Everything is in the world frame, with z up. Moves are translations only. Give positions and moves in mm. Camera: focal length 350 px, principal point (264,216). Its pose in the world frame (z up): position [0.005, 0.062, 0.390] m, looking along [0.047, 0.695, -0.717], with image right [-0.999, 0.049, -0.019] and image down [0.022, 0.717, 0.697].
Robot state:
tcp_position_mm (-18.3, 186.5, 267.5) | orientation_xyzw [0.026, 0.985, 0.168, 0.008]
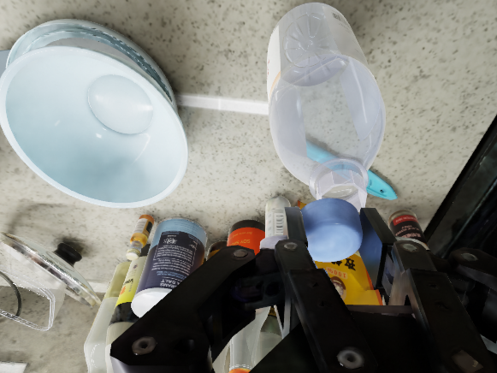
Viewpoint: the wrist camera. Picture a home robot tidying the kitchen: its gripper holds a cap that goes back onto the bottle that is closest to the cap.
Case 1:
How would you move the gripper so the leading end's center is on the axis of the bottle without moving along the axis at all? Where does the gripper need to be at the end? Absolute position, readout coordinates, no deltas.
(-27.9, 186.2, 267.5)

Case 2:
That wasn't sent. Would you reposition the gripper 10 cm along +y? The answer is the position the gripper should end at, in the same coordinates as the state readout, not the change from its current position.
(-18.3, 286.5, 267.5)
